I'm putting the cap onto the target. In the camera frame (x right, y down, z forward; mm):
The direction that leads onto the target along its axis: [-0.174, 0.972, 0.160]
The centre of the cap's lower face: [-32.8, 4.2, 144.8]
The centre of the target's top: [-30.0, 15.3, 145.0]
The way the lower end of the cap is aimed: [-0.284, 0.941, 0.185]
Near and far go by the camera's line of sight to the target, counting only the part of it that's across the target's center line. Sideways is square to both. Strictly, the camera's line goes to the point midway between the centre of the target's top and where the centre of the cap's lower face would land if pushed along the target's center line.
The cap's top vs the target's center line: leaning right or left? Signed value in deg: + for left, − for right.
-6
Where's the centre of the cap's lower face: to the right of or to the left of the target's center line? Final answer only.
Left
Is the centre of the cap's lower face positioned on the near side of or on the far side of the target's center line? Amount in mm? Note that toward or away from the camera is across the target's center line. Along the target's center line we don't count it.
Far side, 2.5 mm
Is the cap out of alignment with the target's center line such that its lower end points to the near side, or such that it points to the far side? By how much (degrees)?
Far side, 3 degrees
